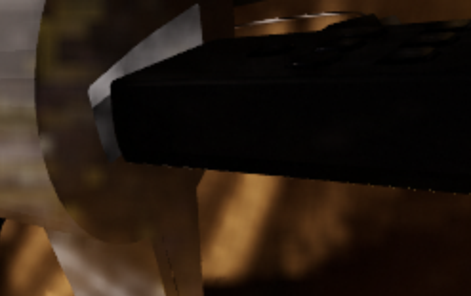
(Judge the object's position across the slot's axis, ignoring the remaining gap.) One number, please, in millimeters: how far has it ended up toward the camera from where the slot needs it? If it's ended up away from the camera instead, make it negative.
+8 mm
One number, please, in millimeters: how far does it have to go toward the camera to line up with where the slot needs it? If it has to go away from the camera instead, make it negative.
-8 mm
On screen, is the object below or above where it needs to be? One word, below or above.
below
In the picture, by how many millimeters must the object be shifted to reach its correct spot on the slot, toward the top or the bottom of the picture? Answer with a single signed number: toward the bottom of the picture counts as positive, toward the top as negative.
-4 mm
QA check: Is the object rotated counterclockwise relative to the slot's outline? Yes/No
No
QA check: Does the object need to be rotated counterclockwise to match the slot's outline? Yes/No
Yes
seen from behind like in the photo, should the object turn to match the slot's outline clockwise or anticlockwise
anticlockwise
